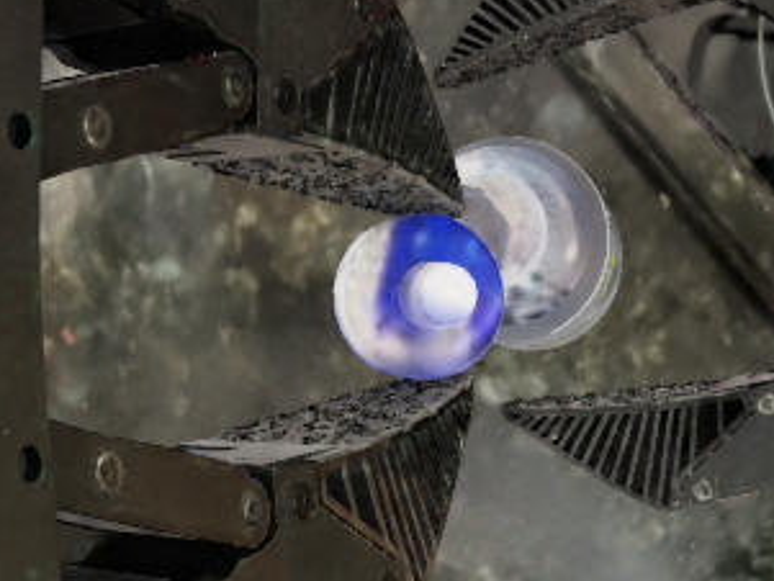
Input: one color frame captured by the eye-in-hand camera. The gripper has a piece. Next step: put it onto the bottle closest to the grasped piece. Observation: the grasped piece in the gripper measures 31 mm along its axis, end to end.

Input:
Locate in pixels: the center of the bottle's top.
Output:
[451, 239]
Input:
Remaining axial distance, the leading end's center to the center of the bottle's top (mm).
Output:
Unclear when looking along the axis: roughly 18 to 43 mm. A look from the side would help.
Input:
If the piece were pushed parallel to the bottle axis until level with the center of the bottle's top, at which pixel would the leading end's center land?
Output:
[426, 298]
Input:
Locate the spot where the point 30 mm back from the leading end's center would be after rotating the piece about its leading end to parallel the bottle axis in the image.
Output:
[380, 296]
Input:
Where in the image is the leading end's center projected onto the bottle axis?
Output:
[437, 232]
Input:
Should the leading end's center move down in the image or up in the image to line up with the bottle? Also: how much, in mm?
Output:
up, 12 mm
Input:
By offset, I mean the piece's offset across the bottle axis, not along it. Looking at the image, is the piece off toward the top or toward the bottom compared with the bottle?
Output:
It's off toward the bottom of the image.
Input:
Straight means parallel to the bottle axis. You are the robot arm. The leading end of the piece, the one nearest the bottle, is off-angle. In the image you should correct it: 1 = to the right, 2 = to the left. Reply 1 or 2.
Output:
1
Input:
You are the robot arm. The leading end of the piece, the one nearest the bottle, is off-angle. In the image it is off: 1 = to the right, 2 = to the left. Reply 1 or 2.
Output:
2
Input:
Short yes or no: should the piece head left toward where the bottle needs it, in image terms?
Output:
No
